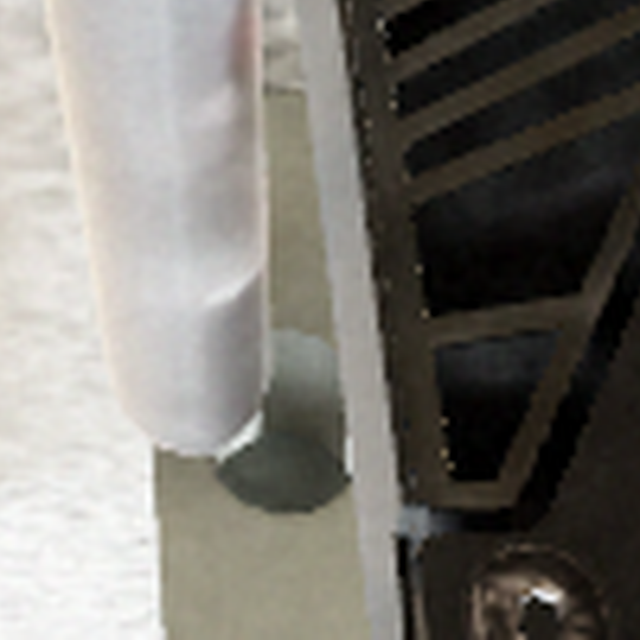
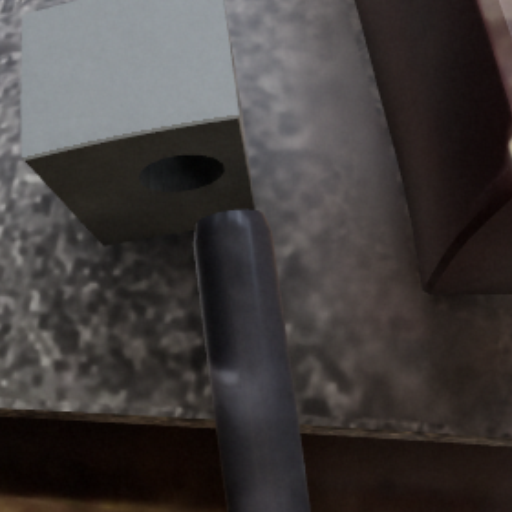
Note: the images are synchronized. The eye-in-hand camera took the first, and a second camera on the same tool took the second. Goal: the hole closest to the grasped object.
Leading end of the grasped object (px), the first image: (191, 380)
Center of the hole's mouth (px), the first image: (282, 418)
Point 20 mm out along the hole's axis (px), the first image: (279, 343)
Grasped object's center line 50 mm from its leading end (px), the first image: (164, 106)
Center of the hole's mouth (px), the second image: (181, 174)
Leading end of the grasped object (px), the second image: (230, 219)
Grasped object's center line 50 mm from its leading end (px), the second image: (262, 466)
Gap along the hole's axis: 11.9 mm
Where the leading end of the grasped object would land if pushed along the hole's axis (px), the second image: (223, 167)
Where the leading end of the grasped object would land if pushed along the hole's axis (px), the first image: (196, 424)
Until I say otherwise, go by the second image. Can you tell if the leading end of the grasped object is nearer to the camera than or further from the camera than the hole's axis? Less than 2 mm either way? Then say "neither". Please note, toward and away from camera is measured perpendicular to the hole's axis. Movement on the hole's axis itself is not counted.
neither
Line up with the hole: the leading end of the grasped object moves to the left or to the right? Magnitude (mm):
Left, 8.8 mm
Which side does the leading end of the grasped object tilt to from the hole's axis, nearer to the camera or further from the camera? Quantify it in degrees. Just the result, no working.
Nearer, 4°
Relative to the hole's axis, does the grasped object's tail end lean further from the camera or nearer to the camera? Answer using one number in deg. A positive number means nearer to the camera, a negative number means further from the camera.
-4
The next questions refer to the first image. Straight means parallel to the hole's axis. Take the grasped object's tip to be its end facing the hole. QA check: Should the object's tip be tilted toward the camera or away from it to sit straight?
The tip should be tilted 4° away from the camera.
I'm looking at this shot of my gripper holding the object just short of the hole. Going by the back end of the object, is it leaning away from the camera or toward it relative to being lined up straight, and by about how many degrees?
Away from the camera, 4°
